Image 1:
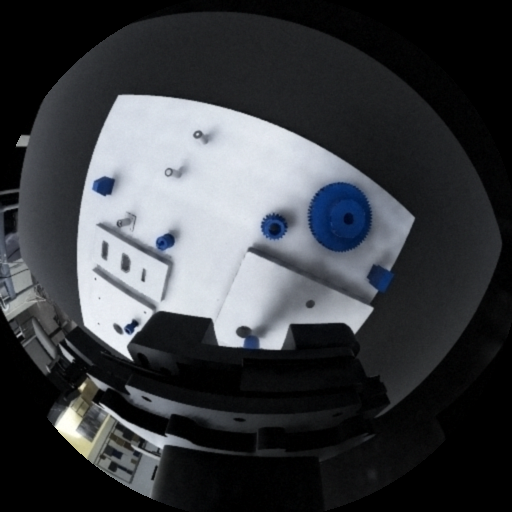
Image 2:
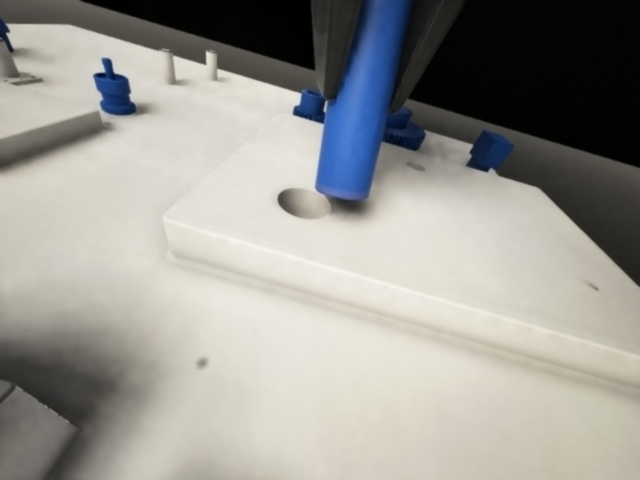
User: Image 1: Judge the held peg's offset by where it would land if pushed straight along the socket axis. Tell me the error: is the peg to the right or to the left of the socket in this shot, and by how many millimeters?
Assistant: To the right, 8.8 millimeters
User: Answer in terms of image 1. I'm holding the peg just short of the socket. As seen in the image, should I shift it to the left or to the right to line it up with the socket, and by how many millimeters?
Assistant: To the left, 8.8 mm
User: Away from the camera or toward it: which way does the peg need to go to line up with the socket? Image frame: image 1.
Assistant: toward
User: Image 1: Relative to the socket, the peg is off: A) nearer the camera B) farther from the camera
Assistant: B
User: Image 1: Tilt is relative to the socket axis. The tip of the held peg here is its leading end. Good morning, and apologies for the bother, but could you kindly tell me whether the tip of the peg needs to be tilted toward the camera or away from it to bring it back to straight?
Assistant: Toward
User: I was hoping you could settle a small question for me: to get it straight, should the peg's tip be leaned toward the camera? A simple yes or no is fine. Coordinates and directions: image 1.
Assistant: Yes
